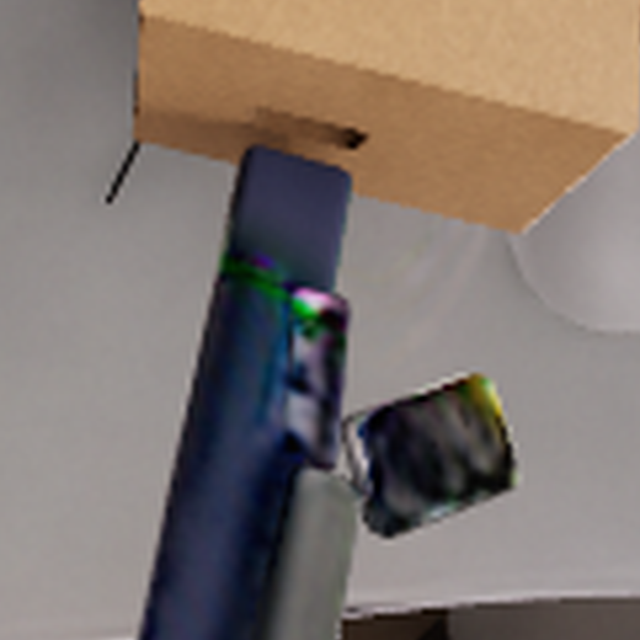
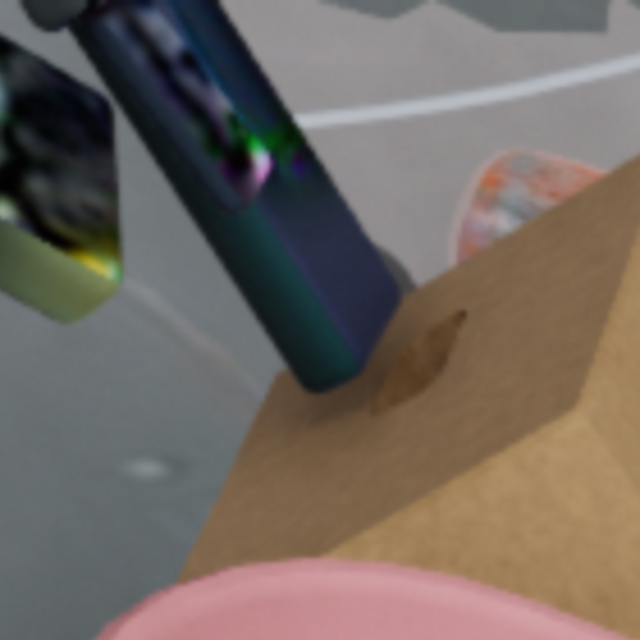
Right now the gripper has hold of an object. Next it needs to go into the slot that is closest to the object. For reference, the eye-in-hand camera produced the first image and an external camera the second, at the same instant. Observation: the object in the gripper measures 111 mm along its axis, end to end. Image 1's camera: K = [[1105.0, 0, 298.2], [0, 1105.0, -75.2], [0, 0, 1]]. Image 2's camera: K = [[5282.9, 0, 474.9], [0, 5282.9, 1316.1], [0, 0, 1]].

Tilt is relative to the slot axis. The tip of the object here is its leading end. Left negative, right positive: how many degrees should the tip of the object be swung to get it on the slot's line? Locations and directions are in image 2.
3°

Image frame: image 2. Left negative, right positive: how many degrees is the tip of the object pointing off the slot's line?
-3°

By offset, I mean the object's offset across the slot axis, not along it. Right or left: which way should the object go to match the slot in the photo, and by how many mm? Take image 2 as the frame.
Right, 3.0 mm

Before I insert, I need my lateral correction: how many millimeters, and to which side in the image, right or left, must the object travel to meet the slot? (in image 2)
3.0 mm, right

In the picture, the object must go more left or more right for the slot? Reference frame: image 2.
More right
